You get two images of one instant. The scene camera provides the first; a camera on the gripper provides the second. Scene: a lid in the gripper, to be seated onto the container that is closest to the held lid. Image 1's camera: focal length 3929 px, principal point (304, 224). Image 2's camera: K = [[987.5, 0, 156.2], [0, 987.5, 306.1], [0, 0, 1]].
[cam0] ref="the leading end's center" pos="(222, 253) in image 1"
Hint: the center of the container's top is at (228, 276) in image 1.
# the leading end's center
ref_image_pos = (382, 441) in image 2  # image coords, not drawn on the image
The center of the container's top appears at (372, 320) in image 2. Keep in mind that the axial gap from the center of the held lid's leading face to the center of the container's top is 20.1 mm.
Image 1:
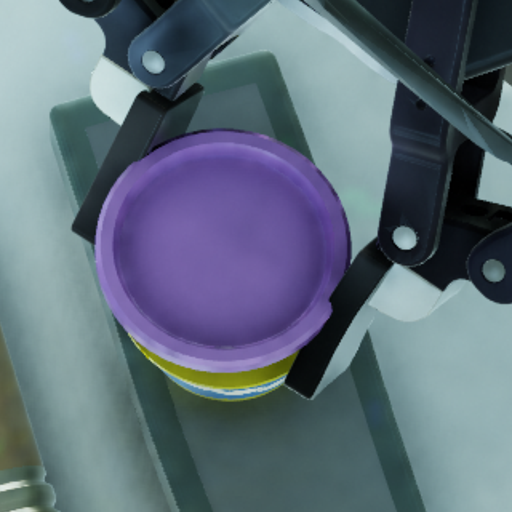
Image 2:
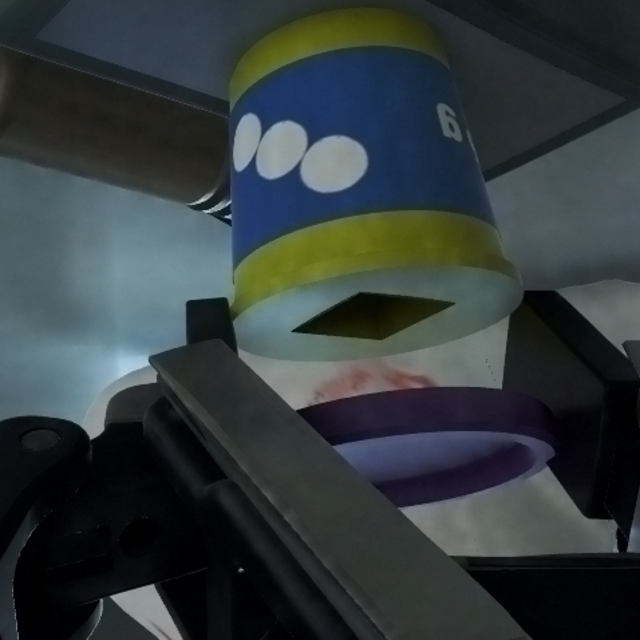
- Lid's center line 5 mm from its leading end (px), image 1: (223, 246)
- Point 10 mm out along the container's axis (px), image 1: (228, 264)
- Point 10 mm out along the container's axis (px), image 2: (380, 378)
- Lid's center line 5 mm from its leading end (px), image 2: (387, 472)
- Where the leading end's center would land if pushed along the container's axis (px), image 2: (365, 322)
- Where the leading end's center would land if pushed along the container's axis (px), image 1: (222, 276)
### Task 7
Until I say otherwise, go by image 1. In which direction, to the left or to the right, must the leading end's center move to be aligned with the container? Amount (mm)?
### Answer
Right, 1 mm
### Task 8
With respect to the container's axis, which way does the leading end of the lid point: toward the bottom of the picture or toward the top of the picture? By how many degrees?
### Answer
Down, 4.1 degrees
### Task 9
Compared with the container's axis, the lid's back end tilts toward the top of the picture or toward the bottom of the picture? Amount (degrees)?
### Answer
Up, 4.1 degrees
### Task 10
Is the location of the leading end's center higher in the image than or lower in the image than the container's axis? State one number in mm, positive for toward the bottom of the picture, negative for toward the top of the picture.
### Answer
0
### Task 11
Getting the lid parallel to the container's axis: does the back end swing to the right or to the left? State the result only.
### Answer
Left
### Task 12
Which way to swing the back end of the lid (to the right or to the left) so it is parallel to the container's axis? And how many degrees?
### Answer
Left, 3.1 degrees
